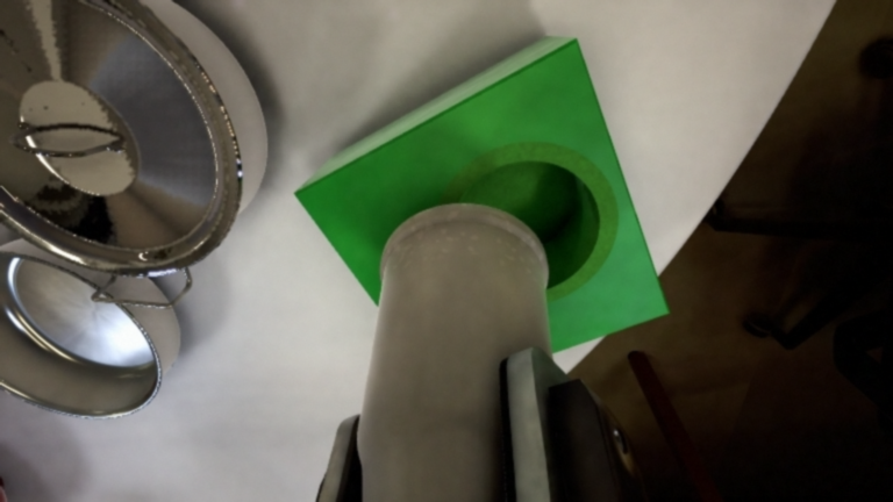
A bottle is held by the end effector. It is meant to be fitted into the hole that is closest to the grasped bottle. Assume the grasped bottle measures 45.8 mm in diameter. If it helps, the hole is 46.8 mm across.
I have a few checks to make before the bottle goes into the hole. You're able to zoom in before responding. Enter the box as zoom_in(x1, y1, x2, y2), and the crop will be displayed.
zoom_in(270, 22, 750, 502)
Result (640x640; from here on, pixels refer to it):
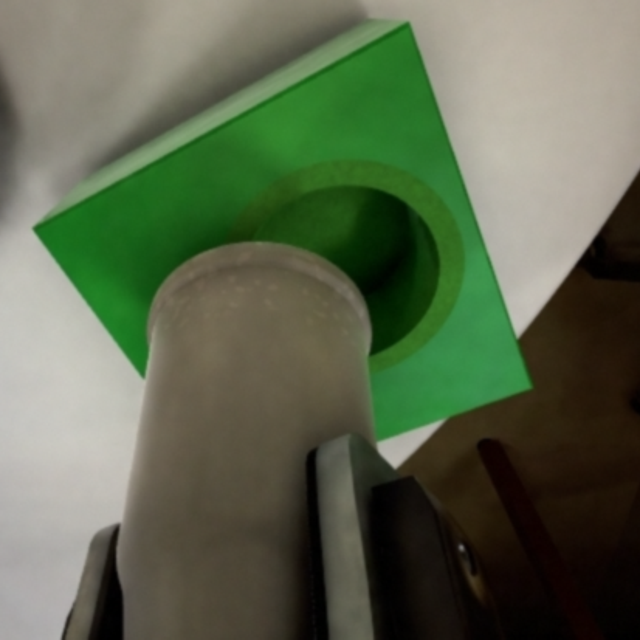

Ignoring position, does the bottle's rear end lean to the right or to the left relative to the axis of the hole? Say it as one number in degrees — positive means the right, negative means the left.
-3

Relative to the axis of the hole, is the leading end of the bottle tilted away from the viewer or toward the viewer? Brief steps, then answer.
Leading end at [258, 329]
50 mm back along its center line: [251, 572]
If it were straight, that would be at [256, 528]
The difference has a component of 52.3 px away from the viewer
At about 4.96 px/mm, that's 52.3 / 4.96 = 10.5 mm
Its rear end leans asin(10.5 / 50) = 12° that way, so its leading end points toward the viewer
So: Toward
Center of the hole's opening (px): [339, 281]
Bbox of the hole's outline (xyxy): [241, 185, 439, 361]
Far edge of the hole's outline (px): [347, 361]
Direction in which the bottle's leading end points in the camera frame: [0.05, -0.66, 0.75]
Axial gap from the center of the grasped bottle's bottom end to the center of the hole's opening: 19.0 mm
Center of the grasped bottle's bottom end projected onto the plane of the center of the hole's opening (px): [258, 288]
